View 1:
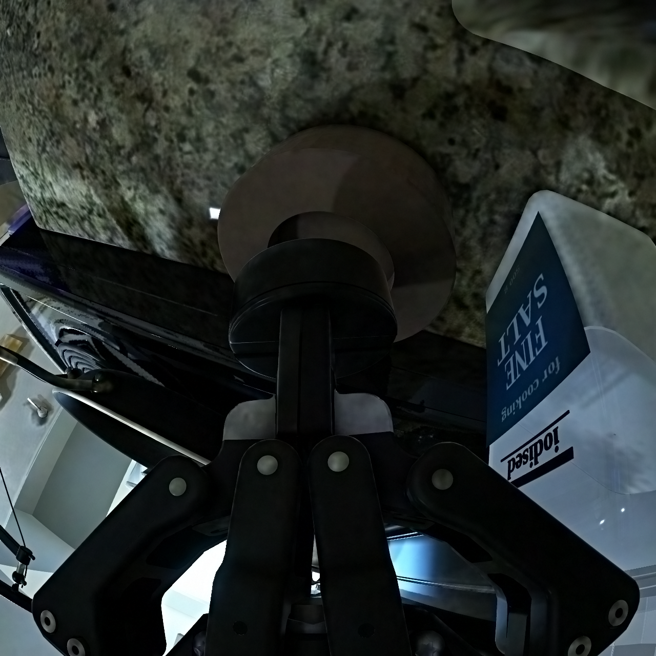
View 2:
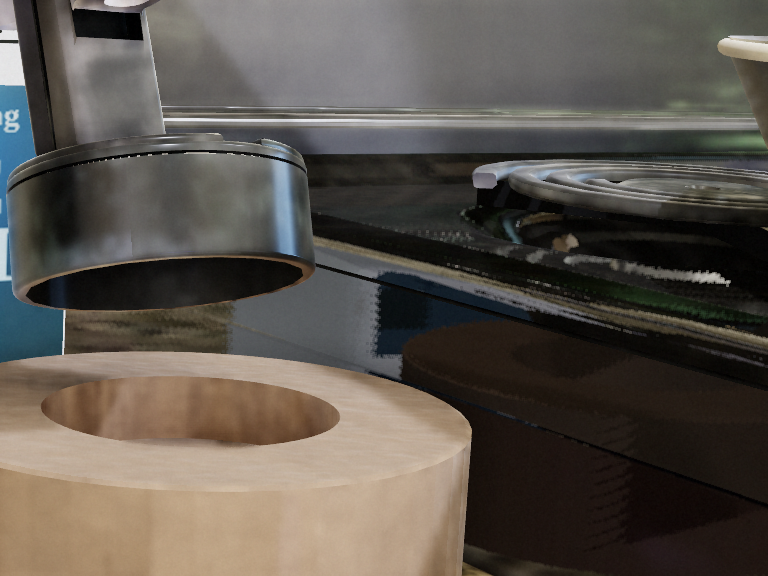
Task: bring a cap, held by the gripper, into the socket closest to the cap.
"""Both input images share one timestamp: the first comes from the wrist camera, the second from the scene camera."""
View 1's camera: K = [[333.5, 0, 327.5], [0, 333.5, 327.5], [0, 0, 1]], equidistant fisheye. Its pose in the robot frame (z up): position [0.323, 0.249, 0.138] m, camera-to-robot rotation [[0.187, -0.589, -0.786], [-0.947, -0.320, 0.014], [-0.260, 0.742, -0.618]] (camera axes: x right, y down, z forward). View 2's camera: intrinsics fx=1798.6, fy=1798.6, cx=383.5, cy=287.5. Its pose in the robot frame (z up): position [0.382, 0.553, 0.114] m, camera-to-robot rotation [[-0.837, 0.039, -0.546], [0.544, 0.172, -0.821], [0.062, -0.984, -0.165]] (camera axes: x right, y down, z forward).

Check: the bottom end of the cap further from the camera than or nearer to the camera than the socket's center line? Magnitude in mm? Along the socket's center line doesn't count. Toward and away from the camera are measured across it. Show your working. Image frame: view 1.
View 1: leading end at (310, 295), socket at (328, 269)
View 2: leading end at (166, 285), socket at (192, 409)
Let g be the gap along the axis, d the offset away from view 1's camera, and s the offset to the right in view 1
s ≈ -2.4 mm
In view 1 it looks 11.1 mm out along the axis: 0.67 g + 0.74 d + 0.01 s = 11.1
In view 2 it looks 22.4 mm out along the axis: 0.97 g + 0.08 d + 0.22 s = 22.4
Solving: g = 24.2 mm, d = -6.9 mm
=> Nearer, 6.9 mm
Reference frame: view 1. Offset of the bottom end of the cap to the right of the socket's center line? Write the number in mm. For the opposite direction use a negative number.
-2.4
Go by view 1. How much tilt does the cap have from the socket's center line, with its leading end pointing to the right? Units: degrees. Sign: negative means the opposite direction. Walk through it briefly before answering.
Leading end at (310, 295)
10 mm back along its center line: (312, 317)
If it were straight, that would be at (301, 315)
The difference has a component of 10.6 px to the right
At about 2.94 px/mm, that's 10.6 / 2.94 = 3.6 mm
Its tail end leans asin(3.6 / 10) = 21° that way, so its leading end points to the left
=> -21
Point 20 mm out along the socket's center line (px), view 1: (314, 301)
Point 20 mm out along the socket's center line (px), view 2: (196, 304)
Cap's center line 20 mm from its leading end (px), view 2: (157, 179)
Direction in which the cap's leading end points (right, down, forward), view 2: [0.10, 0.98, -0.16]
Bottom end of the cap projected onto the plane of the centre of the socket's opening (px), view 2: (160, 414)
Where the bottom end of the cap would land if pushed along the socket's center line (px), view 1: (328, 255)
